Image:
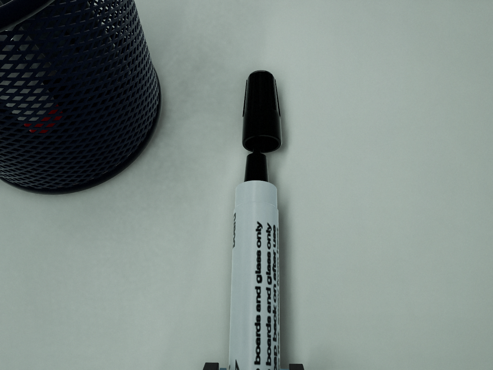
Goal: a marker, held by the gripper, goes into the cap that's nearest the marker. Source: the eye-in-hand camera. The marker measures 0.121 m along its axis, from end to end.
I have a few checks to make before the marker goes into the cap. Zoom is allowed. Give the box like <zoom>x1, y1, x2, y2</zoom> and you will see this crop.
<zoom>210, 120, 310, 220</zoom>
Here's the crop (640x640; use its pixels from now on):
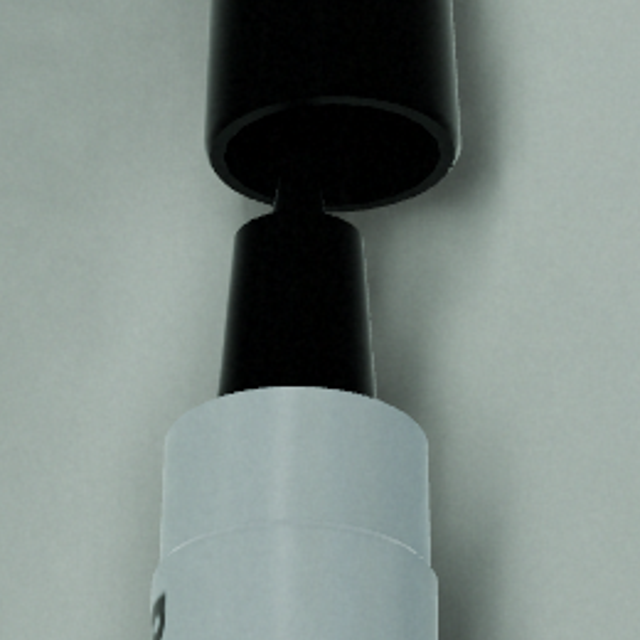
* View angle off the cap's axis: 62°
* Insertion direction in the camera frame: [0.00, -0.91, 0.40]

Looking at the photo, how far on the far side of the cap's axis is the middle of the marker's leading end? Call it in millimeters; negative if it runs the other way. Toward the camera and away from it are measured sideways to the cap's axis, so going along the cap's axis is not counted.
-2.4

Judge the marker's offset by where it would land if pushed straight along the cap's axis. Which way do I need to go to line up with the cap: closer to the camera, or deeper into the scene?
Deeper into the scene.
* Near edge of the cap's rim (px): [332, 103]
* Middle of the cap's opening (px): [332, 156]

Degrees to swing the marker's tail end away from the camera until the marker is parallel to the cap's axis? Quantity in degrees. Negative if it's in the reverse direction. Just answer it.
4

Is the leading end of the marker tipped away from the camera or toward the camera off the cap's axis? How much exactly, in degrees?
Away, 4°
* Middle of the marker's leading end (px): [299, 159]
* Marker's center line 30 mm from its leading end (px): [294, 602]
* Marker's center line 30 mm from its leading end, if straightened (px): [303, 614]
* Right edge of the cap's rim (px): [440, 154]
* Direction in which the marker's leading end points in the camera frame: [0.02, -0.89, 0.46]

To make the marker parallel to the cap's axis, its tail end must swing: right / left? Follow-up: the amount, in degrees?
Right, 1°
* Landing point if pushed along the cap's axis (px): [299, 138]
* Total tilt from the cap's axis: 4°
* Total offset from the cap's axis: 3.2 mm
